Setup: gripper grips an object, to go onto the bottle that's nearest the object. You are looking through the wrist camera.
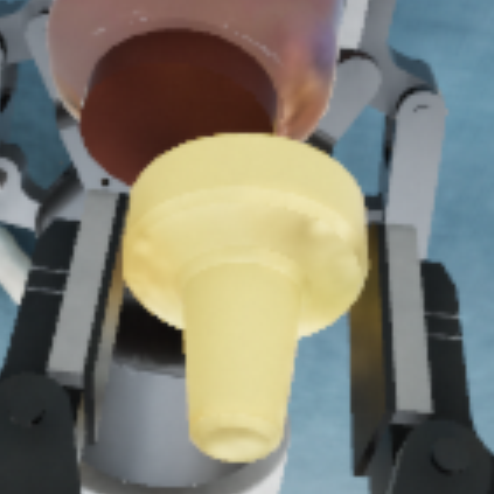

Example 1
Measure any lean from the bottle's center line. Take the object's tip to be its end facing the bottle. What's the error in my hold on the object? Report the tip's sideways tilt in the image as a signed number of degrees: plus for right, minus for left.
-2.9°
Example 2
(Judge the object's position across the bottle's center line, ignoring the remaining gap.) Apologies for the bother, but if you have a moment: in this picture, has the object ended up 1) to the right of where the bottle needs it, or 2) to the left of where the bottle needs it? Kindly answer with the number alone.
1
